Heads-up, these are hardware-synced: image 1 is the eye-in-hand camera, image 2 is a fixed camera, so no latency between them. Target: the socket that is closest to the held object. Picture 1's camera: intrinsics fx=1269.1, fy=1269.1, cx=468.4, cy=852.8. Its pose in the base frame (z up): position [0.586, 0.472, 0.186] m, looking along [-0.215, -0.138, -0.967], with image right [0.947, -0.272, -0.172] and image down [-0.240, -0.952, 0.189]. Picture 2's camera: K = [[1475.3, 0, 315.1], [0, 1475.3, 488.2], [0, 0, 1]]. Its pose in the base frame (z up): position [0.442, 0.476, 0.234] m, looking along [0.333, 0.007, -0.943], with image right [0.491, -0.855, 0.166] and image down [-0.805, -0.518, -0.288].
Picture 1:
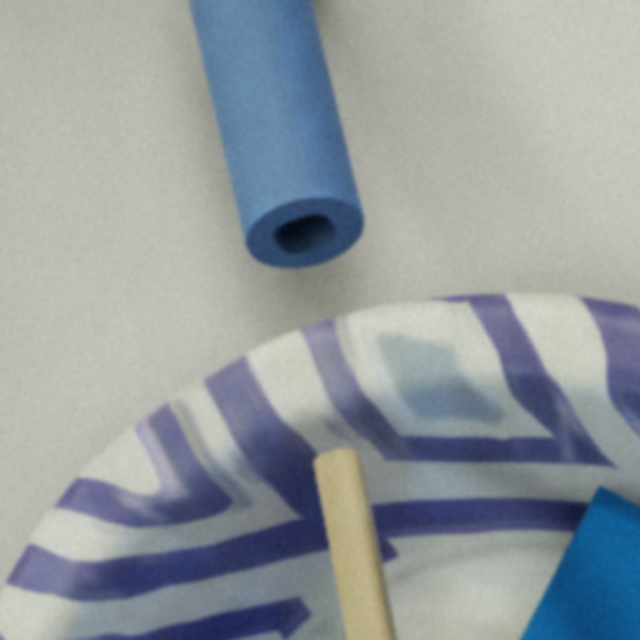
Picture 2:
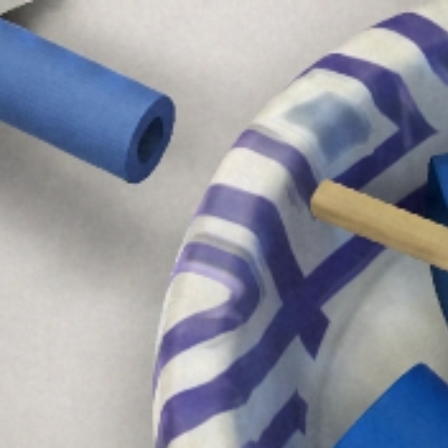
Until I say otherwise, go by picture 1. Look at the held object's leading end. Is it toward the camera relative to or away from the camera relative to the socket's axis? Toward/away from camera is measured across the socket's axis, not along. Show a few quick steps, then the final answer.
Picture 1: leading end at (337, 459), socket at (305, 234)
Picture 2: leading end at (318, 197), socket at (150, 140)
Let g be the gap along the axis, d the offset away from picture 1's camera, and s the offset to the right in picture 1
s ≈ -2.5 mm
In picture 1 it looks 23.3 mm out along the axis: 0.86 g + 0.5 d = 23.3
In picture 2 it looks -3.0 mm across the axis (down is positive): 0.68 d - 0.73 s = -3.0
Solving: g = 31.2 mm, d = -7.1 mm
=> toward

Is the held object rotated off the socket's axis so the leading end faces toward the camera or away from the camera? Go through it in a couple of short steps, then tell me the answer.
If it were straight, the held object would be seen about 68° from end-on
It's seen about 62° from end-on
Its back end leans 68 - 62 = 6° toward the camera, so its leading end points away from the camera
=> away

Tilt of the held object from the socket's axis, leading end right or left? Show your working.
Leading end at (337, 459)
10 mm back along its center line: (352, 539)
If it were straight, that would be at (357, 542)
The difference has a component of 3.3 px left
At about 8.74 px/mm, that's 3.3 / 8.74 = 0.4 mm
Its back end leans asin(0.4 / 10) = 2° that way, so its leading end points right
=> right

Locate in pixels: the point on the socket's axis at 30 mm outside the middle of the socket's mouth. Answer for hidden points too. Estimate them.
(361, 467)

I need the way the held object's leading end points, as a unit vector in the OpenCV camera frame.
[-0.19, -0.97, 0.17]

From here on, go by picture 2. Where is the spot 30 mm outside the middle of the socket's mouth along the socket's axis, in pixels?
(315, 218)

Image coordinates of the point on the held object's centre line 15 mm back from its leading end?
(406, 232)

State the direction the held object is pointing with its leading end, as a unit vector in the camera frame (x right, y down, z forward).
[-0.86, -0.41, 0.31]

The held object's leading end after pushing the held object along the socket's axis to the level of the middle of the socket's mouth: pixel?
(142, 114)

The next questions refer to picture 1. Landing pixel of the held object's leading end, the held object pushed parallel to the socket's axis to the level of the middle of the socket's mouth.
(277, 205)
